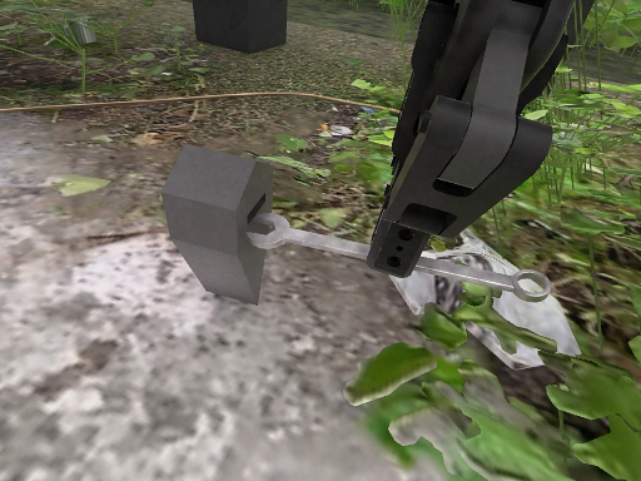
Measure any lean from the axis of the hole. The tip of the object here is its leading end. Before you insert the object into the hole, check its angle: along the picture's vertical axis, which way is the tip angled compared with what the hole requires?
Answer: Down
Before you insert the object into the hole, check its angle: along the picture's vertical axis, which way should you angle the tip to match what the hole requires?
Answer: Up
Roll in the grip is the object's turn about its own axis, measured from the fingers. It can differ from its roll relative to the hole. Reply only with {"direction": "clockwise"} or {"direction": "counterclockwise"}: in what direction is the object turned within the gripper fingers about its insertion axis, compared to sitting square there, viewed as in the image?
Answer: {"direction": "counterclockwise"}
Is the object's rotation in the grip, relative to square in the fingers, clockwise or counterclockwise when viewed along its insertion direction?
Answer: Counterclockwise
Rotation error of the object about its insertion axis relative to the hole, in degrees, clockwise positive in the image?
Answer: -9
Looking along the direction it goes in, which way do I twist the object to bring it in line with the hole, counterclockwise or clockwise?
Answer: Twist it 9° clockwise.
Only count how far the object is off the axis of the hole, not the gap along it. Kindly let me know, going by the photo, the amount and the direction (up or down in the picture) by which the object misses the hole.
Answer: Down, 10.4 mm
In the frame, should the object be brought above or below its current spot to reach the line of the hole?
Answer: Above
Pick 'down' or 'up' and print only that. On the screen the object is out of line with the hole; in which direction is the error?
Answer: down
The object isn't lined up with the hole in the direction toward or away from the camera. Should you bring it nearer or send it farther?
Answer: Farther
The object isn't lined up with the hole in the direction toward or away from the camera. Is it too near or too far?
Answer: Too near
